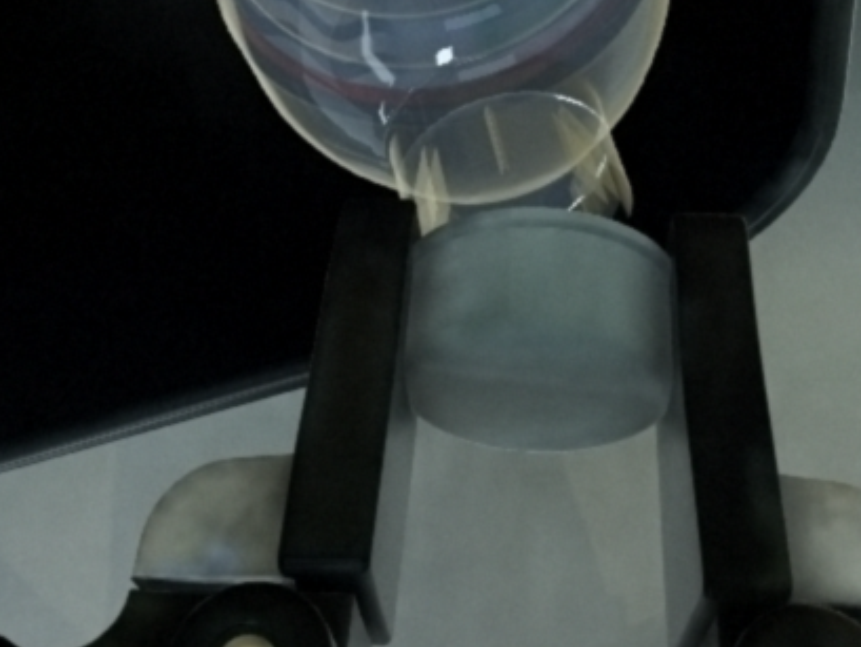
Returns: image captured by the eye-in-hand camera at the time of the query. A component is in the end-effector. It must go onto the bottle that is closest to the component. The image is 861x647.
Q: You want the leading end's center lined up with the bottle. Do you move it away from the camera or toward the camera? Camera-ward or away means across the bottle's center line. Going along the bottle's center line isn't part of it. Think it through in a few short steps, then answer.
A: Leading end at (538, 290), bottle at (523, 228)
Gap along the axis ≈ 9.4 mm
Pushed straight on, it lands at (518, 218)
Its miss has a component of 10.7 px toward the camera
Scale that way ≈ 5.38 px/mm
Offset = 10.7 / 5.38 = 2.0 mm
Final answer: away

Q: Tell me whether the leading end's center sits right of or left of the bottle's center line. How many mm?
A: left, 0.2 mm

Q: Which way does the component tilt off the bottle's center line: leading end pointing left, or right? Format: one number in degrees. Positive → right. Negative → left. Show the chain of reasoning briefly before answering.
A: Leading end at (538, 290)
10 mm back along its center line: (535, 377)
If it were straight, that would be at (562, 374)
The difference has a component of 26.8 px left
At about 10.3 px/mm, that's 26.8 / 10.3 = 2.6 mm
Its rear end leans asin(2.6 / 10) = 15° that way, so its leading end points right
Final answer: +15

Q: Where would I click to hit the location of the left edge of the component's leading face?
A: (401, 297)

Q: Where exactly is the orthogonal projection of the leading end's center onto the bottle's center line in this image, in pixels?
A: (543, 299)

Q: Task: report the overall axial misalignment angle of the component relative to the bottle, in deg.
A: 15°
